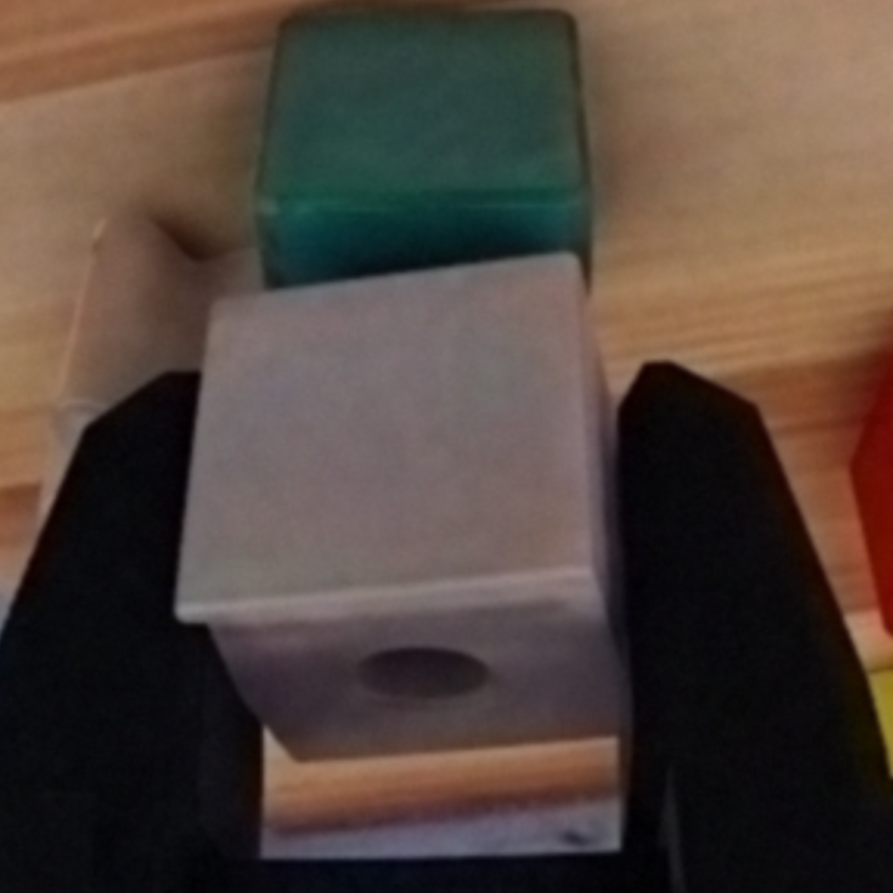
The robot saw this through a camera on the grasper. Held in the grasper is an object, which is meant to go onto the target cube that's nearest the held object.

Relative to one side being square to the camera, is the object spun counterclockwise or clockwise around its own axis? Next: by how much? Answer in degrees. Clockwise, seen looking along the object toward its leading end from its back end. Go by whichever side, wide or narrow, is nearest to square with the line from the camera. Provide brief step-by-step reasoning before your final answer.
Across its leading end, its midline runs from (261, 396) to (602, 354)
Square to the camera, that would run from (253, 372) to (603, 379)
So it's rolled about 13° counterclockwise
=> 13° counterclockwise
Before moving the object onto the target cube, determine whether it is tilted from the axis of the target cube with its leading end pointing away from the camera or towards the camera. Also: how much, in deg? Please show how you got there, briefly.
Leading end at (428, 376)
20 mm back along its center line: (425, 581)
If it were straight, that would be at (427, 566)
The difference has a component of 15.9 px away from the camera
At about 7.29 px/mm, that's 15.9 / 7.29 = 2.2 mm
Its back end leans asin(2.2 / 20) = 6° that way, so its leading end points towards the camera
=> 6° towards
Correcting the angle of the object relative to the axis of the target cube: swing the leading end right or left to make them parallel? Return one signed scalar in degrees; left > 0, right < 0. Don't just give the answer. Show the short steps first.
Leading end at (428, 376)
20 mm back along its center line: (425, 581)
If it were straight, that would be at (427, 566)
The difference has a component of 1.9 px left
At about 12.77 px/mm, that's 1.9 / 12.77 = 0.1 mm
Its back end leans asin(0.1 / 20) = 0° that way
=> 0
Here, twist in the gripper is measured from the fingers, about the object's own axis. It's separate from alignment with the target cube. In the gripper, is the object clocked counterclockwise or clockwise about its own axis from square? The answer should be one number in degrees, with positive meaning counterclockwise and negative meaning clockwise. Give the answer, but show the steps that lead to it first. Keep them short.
Across its leading end, its midline runs from (261, 396) to (602, 354)
Square in the fingers, that would run from (255, 381) to (604, 370)
So it's rolled about 9° counterclockwise
=> 9
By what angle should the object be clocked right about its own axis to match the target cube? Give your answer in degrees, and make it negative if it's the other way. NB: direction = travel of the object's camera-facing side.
10
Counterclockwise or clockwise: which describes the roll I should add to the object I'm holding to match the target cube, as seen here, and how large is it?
Clockwise, 10°.
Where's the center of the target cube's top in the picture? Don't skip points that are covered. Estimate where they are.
(427, 323)
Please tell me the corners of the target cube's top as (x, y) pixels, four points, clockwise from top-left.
(248, 204), (594, 196), (583, 425), (286, 433)
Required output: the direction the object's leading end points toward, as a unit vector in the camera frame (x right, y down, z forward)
[-0.05, -0.80, 0.60]
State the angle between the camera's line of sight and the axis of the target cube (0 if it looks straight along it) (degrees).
46
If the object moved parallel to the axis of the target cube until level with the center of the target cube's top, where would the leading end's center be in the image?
(428, 316)
